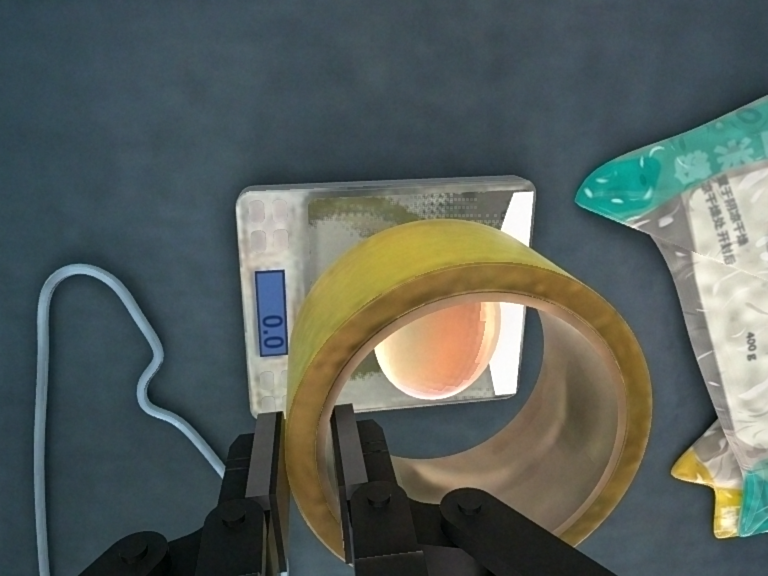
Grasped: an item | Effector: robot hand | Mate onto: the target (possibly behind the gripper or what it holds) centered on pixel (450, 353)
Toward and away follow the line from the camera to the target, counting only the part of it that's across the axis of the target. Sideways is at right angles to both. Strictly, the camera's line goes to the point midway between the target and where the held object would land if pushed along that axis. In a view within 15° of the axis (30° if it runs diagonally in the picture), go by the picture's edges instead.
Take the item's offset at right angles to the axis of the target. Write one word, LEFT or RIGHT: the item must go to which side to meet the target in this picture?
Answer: RIGHT
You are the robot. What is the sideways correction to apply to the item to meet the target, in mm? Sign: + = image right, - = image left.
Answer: +6.4 mm
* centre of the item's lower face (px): [433, 360]
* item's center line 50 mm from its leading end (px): [473, 438]
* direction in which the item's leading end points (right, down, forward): [-0.14, -0.31, 0.94]
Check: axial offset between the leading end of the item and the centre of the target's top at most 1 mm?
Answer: no
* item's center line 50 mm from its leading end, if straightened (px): [475, 438]
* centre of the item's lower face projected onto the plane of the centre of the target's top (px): [431, 356]
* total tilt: 0°
